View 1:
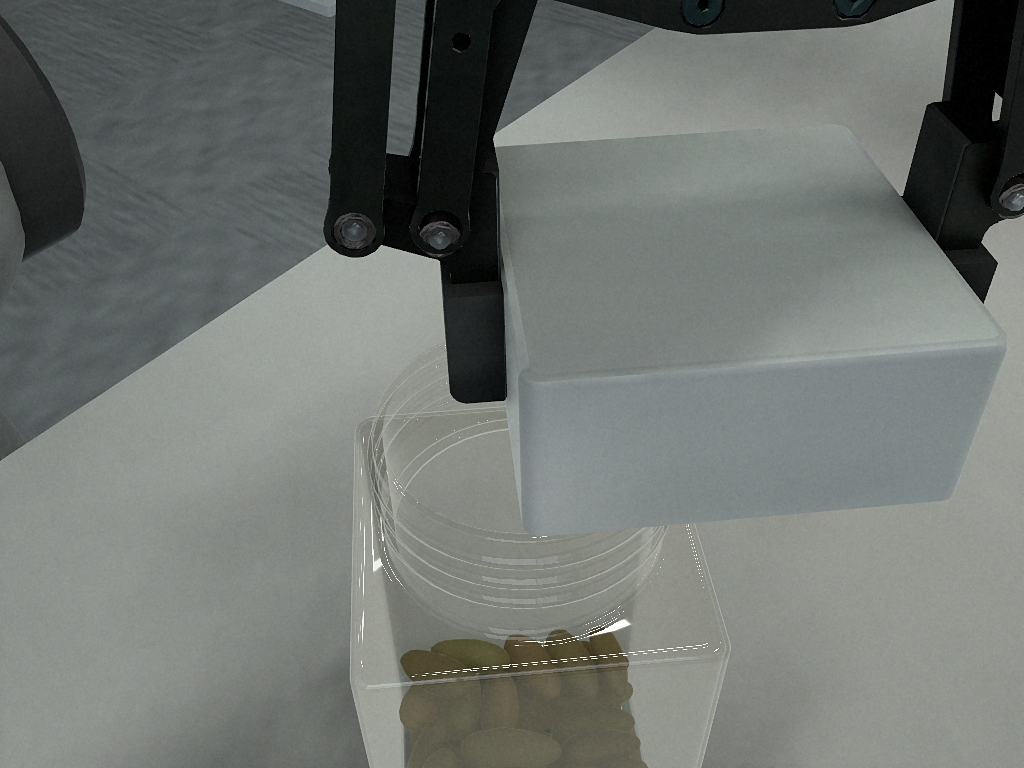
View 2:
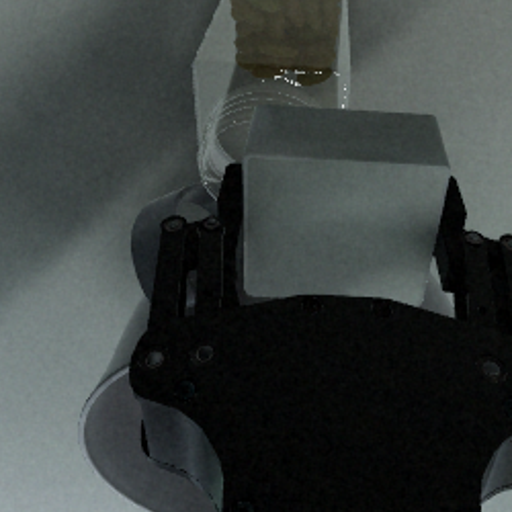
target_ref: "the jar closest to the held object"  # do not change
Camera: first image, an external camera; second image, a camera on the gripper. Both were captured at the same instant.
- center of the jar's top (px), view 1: [523, 420]
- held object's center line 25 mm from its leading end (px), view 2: [339, 235]
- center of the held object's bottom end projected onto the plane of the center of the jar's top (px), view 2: [339, 172]
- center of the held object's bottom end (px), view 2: [339, 180]
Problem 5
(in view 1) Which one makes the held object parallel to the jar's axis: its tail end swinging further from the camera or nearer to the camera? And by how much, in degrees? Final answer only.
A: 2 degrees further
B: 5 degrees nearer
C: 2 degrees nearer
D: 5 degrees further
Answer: C
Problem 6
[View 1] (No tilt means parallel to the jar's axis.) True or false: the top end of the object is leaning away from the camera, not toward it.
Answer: True
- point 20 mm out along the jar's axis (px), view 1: [522, 316]
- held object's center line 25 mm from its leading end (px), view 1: [710, 235]
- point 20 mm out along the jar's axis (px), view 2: [257, 214]
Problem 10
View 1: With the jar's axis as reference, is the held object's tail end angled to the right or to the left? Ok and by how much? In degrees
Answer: left, 1 degree
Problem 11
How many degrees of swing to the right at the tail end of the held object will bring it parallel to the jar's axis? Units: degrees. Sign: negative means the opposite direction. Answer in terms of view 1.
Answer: 1
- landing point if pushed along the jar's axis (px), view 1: [690, 399]
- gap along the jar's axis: 0.44 cm
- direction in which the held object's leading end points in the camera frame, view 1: [0.02, 0.76, 0.65]
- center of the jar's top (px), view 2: [263, 171]
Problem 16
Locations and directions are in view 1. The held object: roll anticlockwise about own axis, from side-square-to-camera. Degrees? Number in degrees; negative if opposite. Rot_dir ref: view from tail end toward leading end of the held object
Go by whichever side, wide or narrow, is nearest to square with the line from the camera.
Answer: 17
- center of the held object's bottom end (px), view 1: [693, 378]
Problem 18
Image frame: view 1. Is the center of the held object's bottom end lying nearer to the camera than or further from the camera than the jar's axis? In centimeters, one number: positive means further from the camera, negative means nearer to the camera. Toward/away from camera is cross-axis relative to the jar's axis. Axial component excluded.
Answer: 0.73
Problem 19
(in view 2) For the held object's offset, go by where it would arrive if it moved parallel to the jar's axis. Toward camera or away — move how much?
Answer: 2.3 mm away from the camera.
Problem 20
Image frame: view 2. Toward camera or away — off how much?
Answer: 2.3 mm toward the camera.
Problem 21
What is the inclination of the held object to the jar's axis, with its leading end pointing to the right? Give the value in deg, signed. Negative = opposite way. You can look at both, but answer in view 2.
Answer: 0
